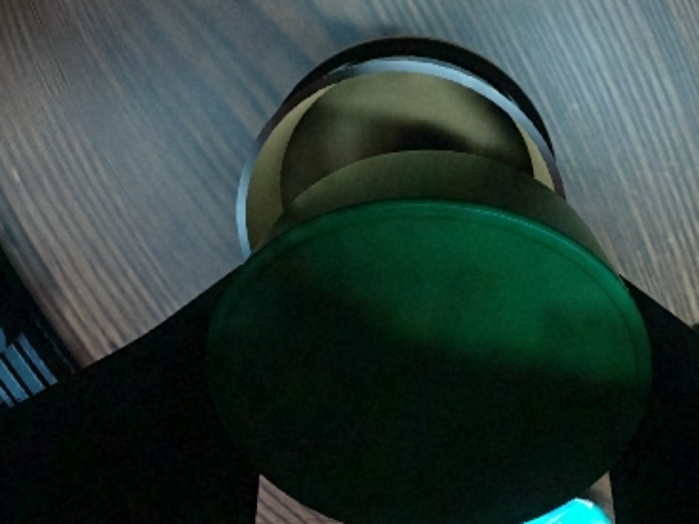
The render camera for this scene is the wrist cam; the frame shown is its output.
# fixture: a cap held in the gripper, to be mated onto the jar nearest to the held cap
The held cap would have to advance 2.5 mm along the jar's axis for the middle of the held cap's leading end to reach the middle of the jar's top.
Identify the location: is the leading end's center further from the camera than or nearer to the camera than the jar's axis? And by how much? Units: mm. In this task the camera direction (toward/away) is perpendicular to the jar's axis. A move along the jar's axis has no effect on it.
Further, 17.7 mm

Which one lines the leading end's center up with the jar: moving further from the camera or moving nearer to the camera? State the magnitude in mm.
Nearer, 17.7 mm

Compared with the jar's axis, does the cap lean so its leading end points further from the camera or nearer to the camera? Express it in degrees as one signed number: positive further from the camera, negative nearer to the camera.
-1

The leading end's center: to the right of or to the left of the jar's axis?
Right

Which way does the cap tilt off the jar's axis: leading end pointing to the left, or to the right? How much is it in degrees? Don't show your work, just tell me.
Right, 1 degree
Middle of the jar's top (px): (398, 234)
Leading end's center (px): (430, 331)
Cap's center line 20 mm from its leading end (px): (427, 403)
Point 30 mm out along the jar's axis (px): (381, 328)
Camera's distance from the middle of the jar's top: 8.8 cm
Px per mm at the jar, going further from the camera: 5.3
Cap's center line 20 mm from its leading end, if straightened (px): (429, 402)
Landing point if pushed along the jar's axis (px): (430, 324)
